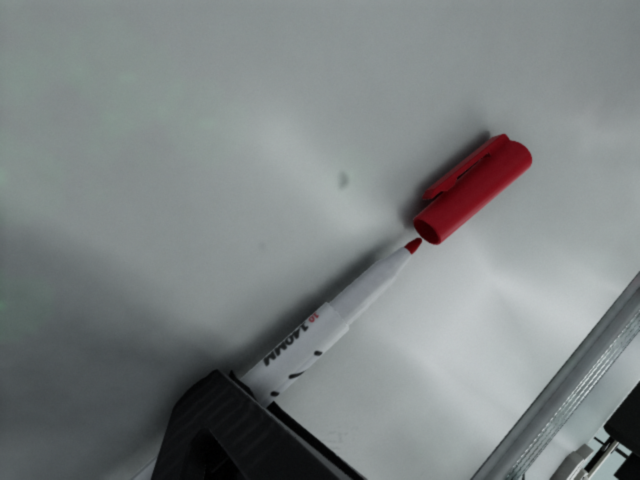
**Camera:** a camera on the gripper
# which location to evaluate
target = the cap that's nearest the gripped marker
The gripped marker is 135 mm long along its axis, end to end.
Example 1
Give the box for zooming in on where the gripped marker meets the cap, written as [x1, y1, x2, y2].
[340, 180, 470, 310]
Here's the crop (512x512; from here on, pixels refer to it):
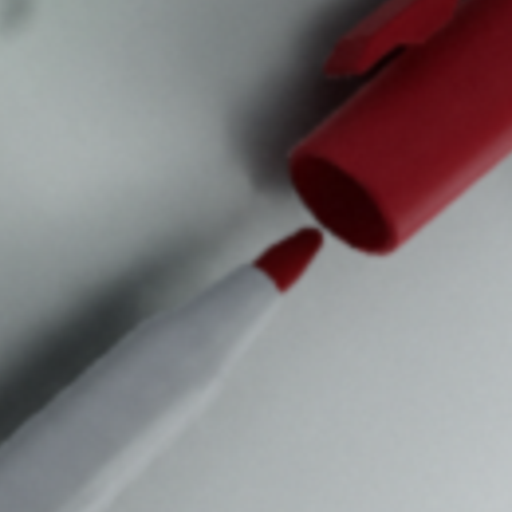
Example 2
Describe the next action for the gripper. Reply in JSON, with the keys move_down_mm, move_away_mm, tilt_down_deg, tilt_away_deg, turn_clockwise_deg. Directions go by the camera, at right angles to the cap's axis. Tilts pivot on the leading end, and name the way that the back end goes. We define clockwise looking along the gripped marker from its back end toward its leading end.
{"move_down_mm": -0.6, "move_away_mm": -2.8, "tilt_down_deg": -2, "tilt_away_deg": 2, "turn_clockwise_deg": 0}
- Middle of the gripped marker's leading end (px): (319, 230)
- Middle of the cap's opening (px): (339, 203)
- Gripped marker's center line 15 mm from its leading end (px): (185, 353)
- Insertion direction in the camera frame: [0.77, -0.62, 0.15]
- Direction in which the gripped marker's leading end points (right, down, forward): [0.75, -0.63, 0.19]
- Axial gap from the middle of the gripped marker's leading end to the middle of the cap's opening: 1.5 mm
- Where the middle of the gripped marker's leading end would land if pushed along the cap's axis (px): (332, 219)
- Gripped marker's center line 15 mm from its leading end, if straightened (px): (180, 350)
